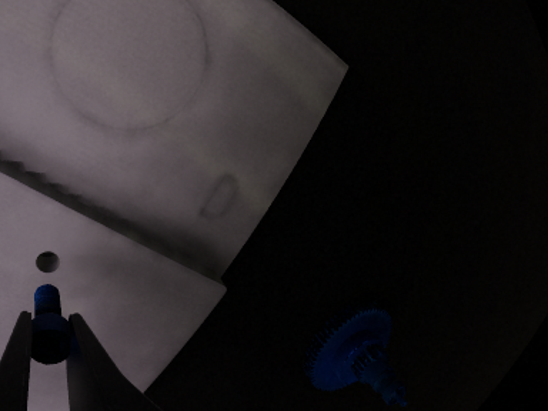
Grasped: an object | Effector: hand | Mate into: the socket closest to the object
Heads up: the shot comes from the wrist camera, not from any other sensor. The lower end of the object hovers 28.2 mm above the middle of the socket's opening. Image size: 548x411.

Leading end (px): [46, 293]
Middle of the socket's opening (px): [48, 262]
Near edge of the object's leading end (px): [46, 282]
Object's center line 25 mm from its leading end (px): [49, 340]
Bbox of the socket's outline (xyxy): [36, 252, 59, 272]
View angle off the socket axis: 27.9°
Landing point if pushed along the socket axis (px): [46, 254]

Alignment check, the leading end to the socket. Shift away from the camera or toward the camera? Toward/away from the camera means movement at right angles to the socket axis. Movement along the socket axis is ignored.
Away

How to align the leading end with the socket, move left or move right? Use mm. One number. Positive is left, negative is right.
-0.7

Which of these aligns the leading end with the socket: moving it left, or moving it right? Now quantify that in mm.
Right, 0.7 mm

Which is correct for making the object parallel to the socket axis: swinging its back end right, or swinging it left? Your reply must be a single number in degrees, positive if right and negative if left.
-0.8
